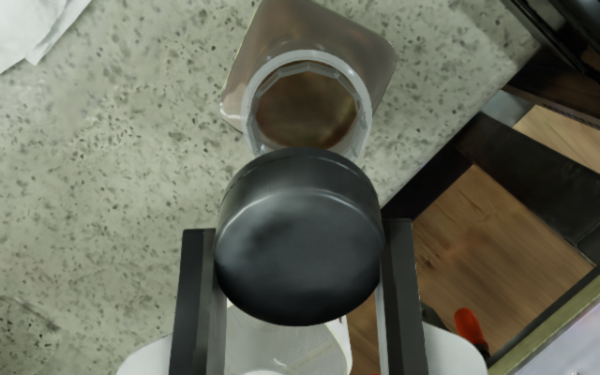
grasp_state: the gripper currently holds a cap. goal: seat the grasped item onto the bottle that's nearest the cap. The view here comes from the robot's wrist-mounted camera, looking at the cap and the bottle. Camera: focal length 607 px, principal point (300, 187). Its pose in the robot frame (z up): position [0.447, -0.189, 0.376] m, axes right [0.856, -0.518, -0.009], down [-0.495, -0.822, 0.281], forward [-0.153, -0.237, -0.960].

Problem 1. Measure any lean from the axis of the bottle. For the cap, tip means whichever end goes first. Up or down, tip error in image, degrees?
Up 15°
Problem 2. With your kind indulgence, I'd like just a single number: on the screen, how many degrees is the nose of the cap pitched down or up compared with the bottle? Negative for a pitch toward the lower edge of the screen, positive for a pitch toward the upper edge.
+15°
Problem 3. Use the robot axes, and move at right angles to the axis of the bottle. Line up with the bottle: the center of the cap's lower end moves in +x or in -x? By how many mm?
+x, 10 mm
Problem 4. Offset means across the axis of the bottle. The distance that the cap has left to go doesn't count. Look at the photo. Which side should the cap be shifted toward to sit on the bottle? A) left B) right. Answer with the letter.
B
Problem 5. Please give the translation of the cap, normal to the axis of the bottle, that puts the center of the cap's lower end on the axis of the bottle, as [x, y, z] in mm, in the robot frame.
[10.3, 13.3, 0.0]
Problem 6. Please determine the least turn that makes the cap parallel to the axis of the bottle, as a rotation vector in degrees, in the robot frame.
[-13, 8, 0]
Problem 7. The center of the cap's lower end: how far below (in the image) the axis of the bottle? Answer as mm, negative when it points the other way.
17
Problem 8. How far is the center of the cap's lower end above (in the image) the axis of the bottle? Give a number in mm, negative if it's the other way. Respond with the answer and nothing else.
-17
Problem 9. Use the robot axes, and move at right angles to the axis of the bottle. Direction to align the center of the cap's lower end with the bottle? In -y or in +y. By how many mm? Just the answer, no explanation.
+y, 13 mm
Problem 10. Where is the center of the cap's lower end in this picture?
(299, 216)
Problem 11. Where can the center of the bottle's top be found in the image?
(307, 127)
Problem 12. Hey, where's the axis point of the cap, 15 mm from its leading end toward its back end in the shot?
(298, 255)
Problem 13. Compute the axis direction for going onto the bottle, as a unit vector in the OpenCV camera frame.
[0.01, -0.28, 0.96]
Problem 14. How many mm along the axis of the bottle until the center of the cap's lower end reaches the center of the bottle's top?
Can't tell exactly when looking along the axis: about 23 to 40 mm. A side view would help.
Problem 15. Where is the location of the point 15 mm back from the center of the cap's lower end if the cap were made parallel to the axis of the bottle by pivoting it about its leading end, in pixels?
(298, 239)
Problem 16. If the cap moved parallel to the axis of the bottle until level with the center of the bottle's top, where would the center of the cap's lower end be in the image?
(300, 186)
